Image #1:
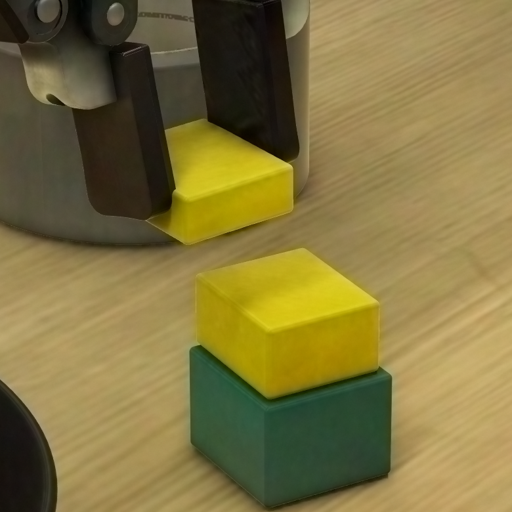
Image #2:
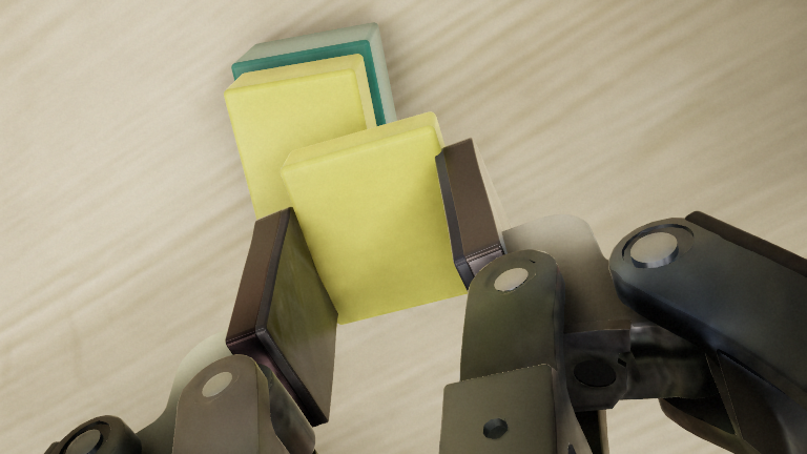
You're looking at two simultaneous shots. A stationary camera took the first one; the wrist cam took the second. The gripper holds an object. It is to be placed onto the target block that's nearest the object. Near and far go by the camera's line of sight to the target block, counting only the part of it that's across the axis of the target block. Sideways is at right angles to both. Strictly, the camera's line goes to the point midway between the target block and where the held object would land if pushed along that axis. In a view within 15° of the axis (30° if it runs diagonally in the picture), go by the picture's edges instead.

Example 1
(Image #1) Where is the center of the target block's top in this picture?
(286, 286)

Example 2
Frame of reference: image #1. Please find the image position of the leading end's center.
(196, 204)

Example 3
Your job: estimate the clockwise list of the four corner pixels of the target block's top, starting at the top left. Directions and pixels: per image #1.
(192, 272), (304, 244), (382, 301), (267, 331)

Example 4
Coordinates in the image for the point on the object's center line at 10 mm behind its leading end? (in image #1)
(195, 160)

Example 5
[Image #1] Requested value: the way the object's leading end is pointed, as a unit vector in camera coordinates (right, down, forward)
[0.02, 0.89, 0.45]

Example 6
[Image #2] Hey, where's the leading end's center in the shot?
(387, 209)

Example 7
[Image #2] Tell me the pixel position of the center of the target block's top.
(304, 155)

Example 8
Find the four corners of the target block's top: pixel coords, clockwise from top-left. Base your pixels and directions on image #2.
(220, 90), (354, 68), (384, 216), (258, 234)

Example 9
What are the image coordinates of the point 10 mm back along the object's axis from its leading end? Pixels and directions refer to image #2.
(383, 230)

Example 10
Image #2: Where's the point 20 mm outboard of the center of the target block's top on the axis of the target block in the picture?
(286, 188)

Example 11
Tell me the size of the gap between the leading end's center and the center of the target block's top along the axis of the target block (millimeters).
21.0 mm

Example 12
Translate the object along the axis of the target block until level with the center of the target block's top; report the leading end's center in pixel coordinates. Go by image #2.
(394, 172)

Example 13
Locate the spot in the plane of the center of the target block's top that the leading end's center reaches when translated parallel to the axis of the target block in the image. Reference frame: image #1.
(197, 293)

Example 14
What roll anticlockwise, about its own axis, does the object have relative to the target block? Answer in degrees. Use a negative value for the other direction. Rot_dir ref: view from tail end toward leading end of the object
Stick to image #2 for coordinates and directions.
7

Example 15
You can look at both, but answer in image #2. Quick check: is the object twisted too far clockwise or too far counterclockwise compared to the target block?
counterclockwise

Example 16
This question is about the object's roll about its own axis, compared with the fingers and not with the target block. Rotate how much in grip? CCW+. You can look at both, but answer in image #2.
+6°

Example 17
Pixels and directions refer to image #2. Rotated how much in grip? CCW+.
-6°

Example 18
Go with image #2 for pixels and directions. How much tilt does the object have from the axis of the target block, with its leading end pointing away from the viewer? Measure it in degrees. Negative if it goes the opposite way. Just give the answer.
1

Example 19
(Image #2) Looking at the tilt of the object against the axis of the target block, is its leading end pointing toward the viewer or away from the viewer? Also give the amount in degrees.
away, 1 degree
